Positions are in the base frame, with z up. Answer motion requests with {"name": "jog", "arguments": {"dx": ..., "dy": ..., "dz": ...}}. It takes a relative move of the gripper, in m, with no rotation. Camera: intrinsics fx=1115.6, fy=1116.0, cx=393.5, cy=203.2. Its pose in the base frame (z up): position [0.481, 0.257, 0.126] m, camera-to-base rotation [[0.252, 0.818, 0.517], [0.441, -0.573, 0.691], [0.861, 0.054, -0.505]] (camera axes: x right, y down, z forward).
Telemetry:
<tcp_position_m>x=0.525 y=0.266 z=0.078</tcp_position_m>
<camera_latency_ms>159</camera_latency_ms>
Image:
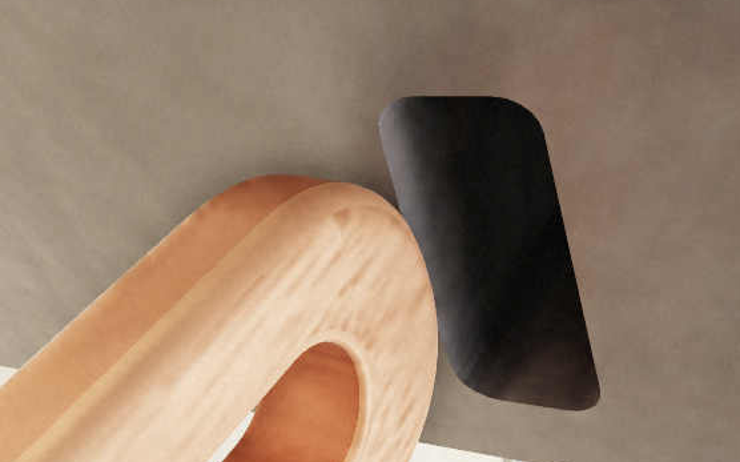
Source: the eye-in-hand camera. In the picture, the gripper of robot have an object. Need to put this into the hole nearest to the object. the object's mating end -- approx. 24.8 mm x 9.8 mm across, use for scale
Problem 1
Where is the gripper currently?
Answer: x=0.525 y=0.266 z=0.078

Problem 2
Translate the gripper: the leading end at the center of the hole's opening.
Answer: {"name": "jog", "arguments": {"dx": 0.002, "dy": 0.002, "dz": 0.007}}
